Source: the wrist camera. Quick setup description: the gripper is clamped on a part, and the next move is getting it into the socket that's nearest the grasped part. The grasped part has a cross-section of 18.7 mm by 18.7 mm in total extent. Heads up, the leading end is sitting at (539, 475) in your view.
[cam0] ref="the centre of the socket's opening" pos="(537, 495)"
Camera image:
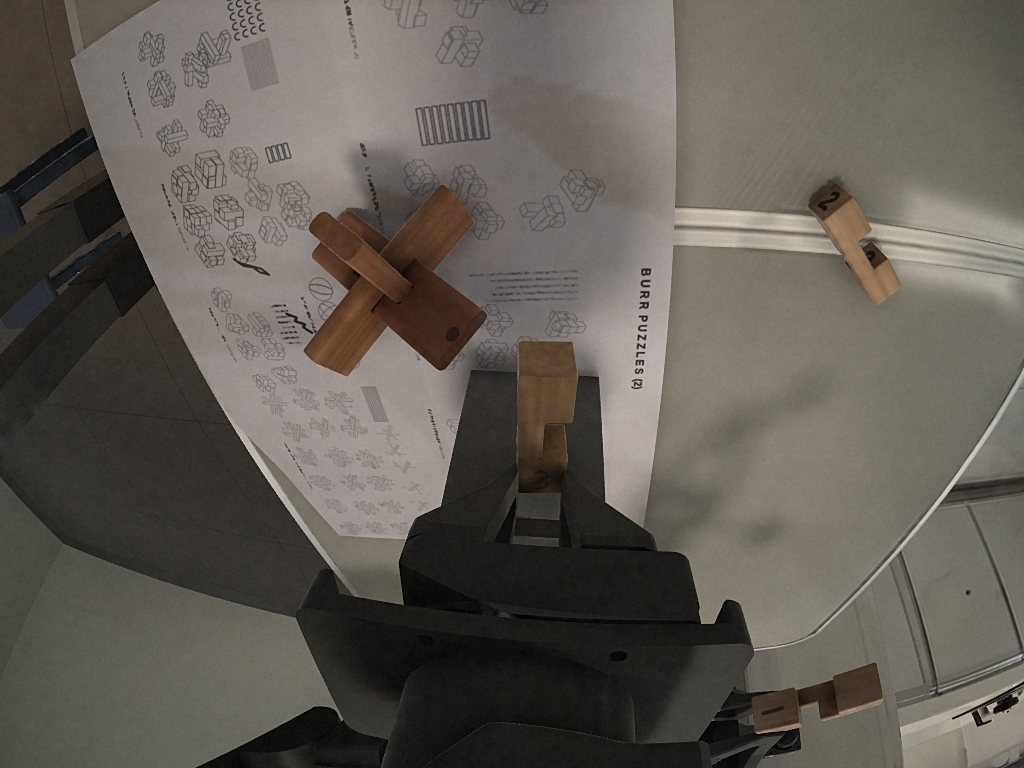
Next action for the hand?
Roll the part 5 degrees clockwise, as seen from its rear end. Then guide it straight in.
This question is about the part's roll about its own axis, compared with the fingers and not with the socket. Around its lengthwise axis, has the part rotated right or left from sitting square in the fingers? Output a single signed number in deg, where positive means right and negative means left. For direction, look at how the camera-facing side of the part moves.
6
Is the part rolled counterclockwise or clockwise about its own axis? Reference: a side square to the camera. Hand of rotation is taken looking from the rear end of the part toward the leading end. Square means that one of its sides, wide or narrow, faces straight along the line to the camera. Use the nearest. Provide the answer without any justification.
counterclockwise
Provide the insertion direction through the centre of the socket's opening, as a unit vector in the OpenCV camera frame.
[0.01, 0.74, 0.67]
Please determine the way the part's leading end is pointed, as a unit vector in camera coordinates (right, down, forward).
[0.00, 0.74, 0.67]
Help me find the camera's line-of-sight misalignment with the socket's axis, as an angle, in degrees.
35 degrees
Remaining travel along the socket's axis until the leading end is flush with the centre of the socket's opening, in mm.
15.1 mm
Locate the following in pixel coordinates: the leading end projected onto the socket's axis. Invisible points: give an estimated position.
(538, 474)
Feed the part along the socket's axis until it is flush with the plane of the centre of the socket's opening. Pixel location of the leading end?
(538, 496)
